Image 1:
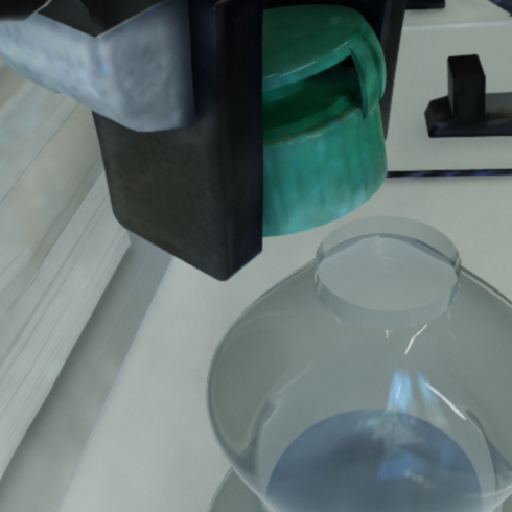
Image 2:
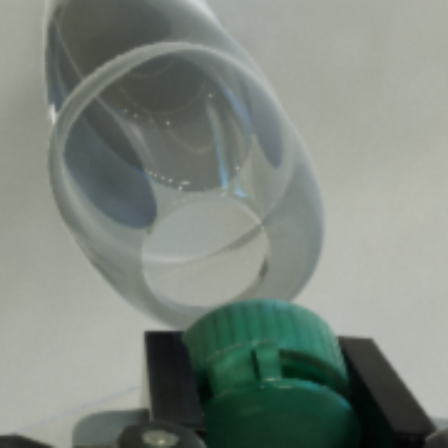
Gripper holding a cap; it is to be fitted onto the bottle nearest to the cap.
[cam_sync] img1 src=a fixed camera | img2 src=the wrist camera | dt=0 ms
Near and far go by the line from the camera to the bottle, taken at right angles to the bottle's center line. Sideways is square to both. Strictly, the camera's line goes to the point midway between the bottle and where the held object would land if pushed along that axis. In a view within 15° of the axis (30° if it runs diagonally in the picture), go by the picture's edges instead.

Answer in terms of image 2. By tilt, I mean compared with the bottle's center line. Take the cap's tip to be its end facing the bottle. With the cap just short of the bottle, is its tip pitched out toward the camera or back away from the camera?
Out toward the camera
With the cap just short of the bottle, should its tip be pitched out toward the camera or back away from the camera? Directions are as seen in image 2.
Back away from the camera
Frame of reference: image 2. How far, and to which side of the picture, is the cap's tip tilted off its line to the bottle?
4° to the right
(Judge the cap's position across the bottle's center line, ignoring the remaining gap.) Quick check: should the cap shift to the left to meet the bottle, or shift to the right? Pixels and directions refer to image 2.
It should shift to the left.
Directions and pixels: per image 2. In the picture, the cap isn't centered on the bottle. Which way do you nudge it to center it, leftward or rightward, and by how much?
Leftward, 2.6 mm
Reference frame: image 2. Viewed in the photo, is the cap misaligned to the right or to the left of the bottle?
Right
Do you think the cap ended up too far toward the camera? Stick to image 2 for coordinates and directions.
No
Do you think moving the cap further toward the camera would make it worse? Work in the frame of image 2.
No
